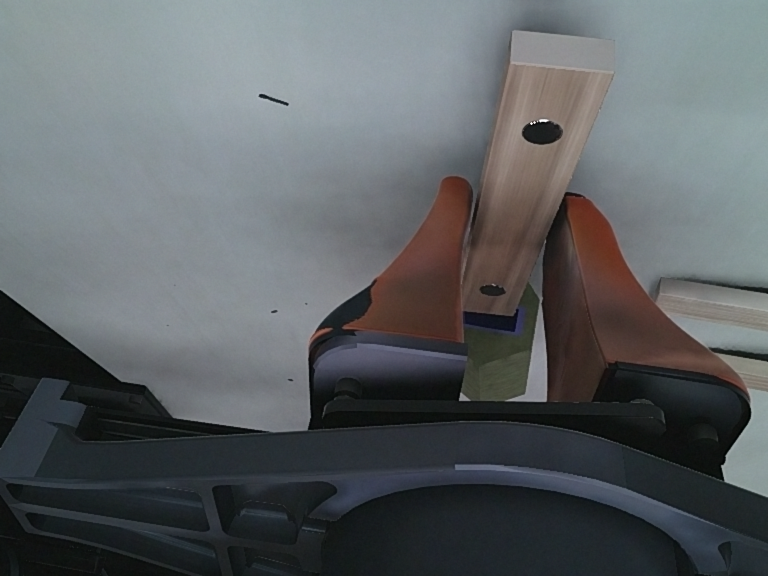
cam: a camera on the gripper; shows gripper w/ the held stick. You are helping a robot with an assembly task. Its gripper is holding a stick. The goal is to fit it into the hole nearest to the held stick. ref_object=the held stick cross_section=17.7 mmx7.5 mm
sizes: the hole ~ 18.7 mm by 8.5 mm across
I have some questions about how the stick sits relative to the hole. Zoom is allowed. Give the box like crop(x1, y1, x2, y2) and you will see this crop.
crop(400, 170, 600, 370)
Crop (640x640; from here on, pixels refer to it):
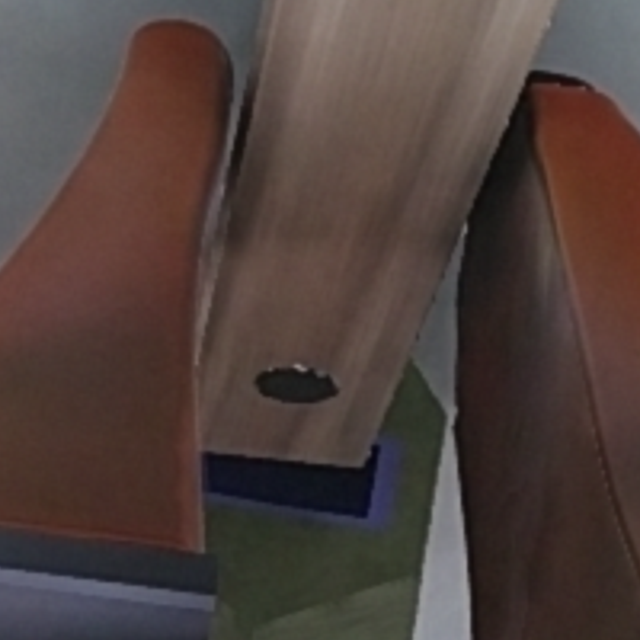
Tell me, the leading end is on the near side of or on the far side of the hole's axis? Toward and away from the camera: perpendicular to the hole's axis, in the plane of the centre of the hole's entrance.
near side
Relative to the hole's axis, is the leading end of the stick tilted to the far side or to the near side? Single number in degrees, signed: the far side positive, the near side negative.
0.7
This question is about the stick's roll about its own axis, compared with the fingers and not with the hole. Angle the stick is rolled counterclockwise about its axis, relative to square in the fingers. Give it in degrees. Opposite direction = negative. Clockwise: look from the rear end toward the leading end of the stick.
1.1
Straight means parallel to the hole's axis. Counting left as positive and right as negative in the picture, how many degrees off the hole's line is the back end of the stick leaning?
-7.1°
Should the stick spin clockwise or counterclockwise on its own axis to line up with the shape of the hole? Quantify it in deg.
clockwise, 6.3°
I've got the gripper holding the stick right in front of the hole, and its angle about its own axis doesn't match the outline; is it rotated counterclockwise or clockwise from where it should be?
It's rotated 6.3° counterclockwise from where it should be.
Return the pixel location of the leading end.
[272, 425]
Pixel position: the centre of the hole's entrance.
[283, 467]
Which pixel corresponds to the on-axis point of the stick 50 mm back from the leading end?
[351, 170]
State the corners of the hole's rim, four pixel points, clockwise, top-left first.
[202, 416], [380, 445], [367, 520], [187, 489]
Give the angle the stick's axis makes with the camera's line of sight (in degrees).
23.9°
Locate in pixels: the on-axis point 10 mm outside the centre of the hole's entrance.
[283, 428]
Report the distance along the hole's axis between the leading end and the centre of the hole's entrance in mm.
20 mm
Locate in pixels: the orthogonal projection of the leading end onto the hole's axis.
[283, 385]
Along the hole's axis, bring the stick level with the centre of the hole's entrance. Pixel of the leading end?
[273, 504]
